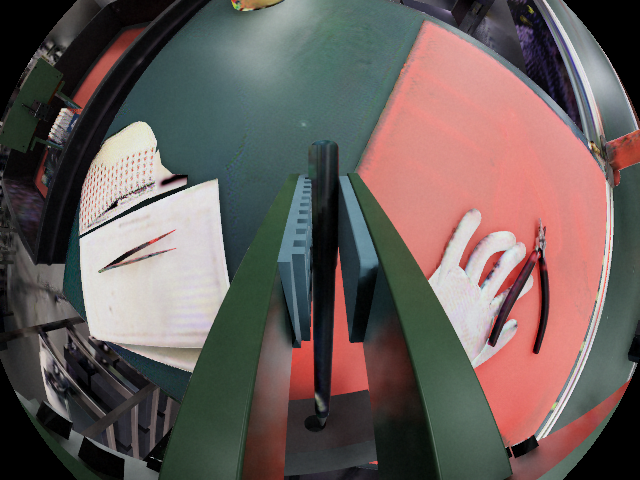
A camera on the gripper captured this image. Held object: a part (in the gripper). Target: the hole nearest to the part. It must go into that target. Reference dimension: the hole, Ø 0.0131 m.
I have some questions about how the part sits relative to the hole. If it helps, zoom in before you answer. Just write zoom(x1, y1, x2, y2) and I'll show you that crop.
zoom(290, 360, 390, 460)
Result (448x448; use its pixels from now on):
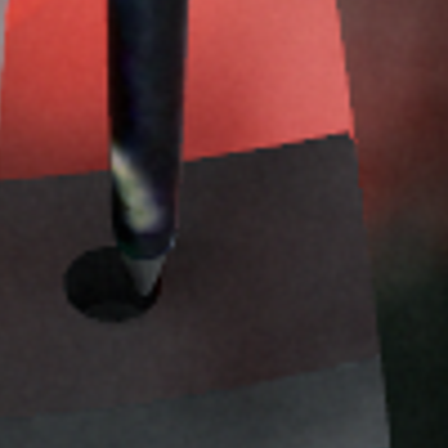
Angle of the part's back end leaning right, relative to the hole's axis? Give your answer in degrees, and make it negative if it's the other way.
0
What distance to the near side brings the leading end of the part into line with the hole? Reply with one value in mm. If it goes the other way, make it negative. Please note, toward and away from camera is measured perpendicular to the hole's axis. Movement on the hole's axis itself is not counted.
-2.8
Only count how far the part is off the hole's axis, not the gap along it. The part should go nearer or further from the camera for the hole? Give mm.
Further, 2.8 mm.
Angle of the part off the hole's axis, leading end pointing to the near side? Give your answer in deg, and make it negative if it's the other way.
-1
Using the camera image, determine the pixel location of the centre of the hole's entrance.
[112, 283]
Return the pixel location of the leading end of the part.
[143, 290]
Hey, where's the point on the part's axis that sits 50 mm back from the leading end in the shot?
[147, 47]
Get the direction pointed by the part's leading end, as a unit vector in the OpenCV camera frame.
[0.00, 0.97, 0.26]
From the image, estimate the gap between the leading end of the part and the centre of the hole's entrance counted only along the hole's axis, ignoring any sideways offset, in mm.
2.7 mm
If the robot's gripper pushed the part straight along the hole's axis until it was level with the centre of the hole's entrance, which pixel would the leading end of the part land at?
[143, 300]
